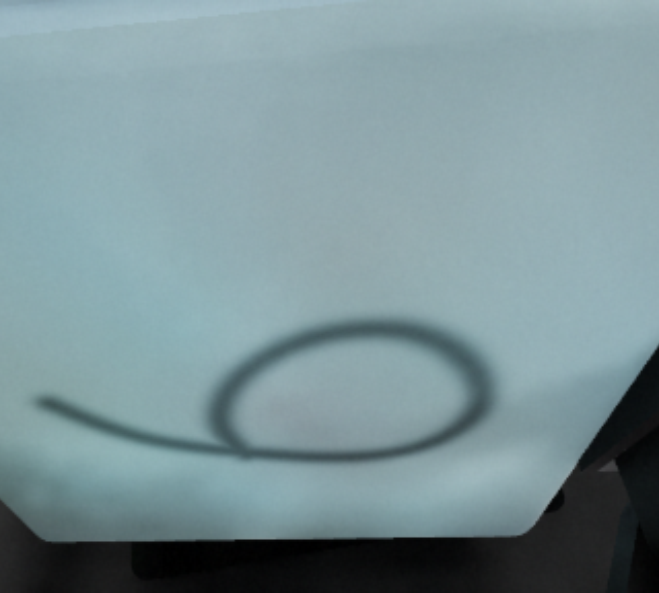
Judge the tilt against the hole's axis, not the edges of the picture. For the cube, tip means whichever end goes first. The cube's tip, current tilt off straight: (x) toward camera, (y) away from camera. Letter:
x
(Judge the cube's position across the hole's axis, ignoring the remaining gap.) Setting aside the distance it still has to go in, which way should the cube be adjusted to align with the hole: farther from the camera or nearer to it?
Farther
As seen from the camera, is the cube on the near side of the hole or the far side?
near
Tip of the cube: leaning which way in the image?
Left
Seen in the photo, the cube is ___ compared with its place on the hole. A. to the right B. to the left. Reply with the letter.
B
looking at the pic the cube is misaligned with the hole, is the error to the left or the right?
to the left
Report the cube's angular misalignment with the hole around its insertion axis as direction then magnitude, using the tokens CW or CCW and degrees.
CW 6.8
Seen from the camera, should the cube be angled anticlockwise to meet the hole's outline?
Yes
